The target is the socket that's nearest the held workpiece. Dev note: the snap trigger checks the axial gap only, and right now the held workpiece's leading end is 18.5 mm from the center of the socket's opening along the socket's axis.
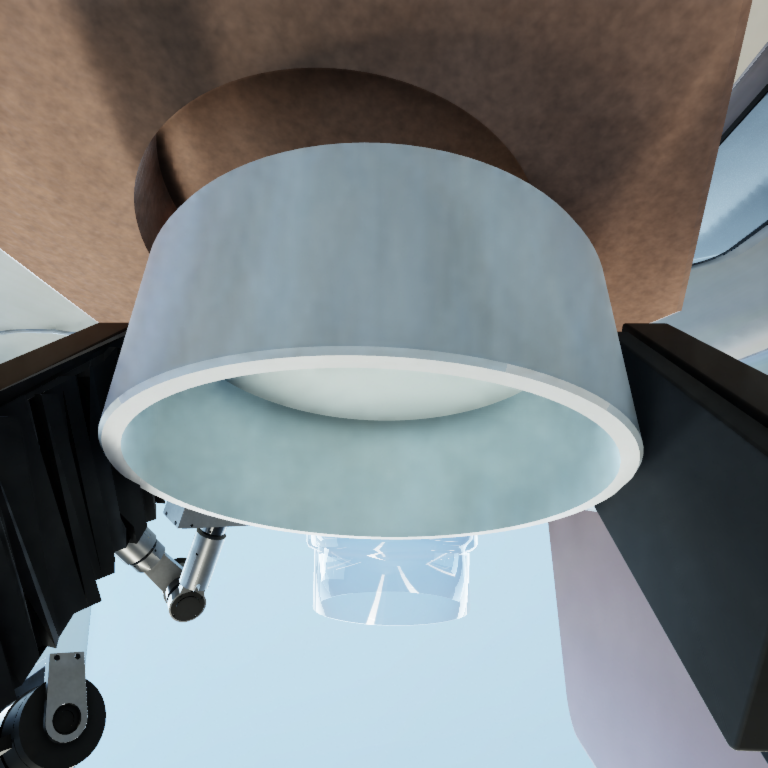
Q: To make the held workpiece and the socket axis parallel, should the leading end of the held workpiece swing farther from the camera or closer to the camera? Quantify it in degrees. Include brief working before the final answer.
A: Leading end at [376, 319]
20 mm back along its center line: [371, 434]
If it were straight, that would be at [370, 433]
The difference has a component of 0.5 px farther from the camera
At about 2.81 px/mm, that's 0.5 / 2.81 = 0.2 mm
Its rear end leans asin(0.2 / 20) = 1° that way, so its leading end points closer to the camera
Final answer: Farther, 1°
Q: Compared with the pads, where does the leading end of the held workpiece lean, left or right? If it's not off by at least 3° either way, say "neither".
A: neither
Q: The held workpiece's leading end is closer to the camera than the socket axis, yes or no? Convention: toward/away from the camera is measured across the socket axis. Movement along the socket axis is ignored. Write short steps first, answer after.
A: Leading end at [376, 319], socket at [340, 256]
Gap along the axis ≈ 18.5 mm
Pushed straight in, it lands at [380, 233]
Its miss has a component of 27.0 px closer to the camera
Scale that way ≈ 3.84 px/mm
Offset = 27.0 / 3.84 = 7.0 mm
Final answer: Yes
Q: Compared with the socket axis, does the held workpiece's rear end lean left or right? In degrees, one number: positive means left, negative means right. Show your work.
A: Leading end at [376, 319]
20 mm back along its center line: [371, 434]
If it were straight, that would be at [370, 433]
The difference has a component of 0.9 px right
At about 6.98 px/mm, that's 0.9 / 6.98 = 0.1 mm
Its rear end leans asin(0.1 / 20) = 0° that way
Final answer: 0
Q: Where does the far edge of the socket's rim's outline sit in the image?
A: [337, 356]
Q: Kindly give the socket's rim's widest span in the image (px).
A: 407 px
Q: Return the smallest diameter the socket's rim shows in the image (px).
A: 284 px
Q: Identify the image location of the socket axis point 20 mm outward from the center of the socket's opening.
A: [331, 347]
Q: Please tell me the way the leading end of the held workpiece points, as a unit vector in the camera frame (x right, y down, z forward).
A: [0.03, -0.88, 0.47]
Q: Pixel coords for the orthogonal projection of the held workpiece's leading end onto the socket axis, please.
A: [332, 339]
